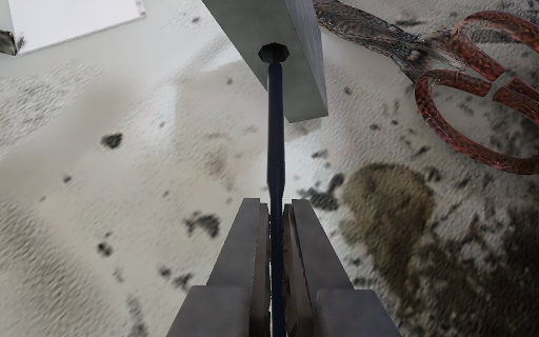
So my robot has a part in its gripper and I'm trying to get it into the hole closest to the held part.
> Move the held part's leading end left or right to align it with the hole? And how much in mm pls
0 mm

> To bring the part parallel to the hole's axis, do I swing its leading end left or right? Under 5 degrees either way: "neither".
neither

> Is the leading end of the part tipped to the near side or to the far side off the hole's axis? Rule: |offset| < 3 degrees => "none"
Far side

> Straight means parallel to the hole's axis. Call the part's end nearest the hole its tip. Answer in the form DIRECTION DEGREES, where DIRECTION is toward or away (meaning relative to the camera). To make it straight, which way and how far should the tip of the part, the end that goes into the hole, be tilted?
toward 14.3

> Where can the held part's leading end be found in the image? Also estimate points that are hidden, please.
(275, 67)

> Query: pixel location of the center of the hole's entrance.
(273, 54)

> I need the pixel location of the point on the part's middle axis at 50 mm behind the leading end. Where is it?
(277, 195)

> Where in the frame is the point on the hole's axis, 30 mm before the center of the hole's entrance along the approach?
(276, 130)

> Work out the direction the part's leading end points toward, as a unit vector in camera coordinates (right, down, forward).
[0.00, -0.85, 0.52]

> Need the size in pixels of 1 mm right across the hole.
2.8

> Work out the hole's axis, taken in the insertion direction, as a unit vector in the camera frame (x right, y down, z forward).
[-0.02, -0.96, 0.29]

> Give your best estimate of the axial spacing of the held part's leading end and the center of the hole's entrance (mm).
6 mm

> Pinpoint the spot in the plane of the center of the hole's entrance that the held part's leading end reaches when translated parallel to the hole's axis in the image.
(274, 54)

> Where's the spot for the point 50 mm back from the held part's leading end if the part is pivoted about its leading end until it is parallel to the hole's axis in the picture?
(279, 208)
